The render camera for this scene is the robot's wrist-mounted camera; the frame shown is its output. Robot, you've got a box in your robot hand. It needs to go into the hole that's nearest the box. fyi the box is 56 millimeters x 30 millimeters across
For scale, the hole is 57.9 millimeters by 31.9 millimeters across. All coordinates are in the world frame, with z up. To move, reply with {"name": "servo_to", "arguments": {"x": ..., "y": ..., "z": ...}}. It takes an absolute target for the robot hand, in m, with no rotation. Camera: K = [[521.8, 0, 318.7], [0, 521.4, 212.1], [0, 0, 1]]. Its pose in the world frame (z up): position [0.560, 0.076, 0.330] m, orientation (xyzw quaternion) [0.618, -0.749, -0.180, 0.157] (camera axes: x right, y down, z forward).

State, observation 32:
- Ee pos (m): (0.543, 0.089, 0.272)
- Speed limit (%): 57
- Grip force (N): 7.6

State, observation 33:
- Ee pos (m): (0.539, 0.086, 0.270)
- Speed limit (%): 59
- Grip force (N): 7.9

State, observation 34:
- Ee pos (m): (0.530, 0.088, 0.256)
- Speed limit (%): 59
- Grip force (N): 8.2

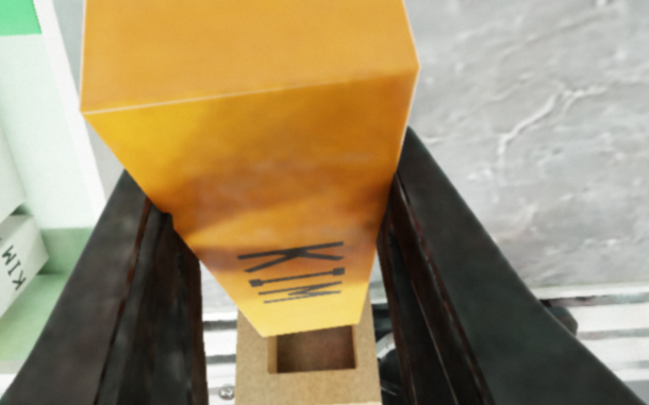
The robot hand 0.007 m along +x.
{"name": "servo_to", "arguments": {"x": 0.537, "y": 0.088, "z": 0.256}}
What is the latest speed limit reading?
59%
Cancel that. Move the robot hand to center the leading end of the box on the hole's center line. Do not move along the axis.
{"name": "servo_to", "arguments": {"x": 0.529, "y": 0.087, "z": 0.257}}
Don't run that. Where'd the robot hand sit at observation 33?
(0.539, 0.086, 0.270)
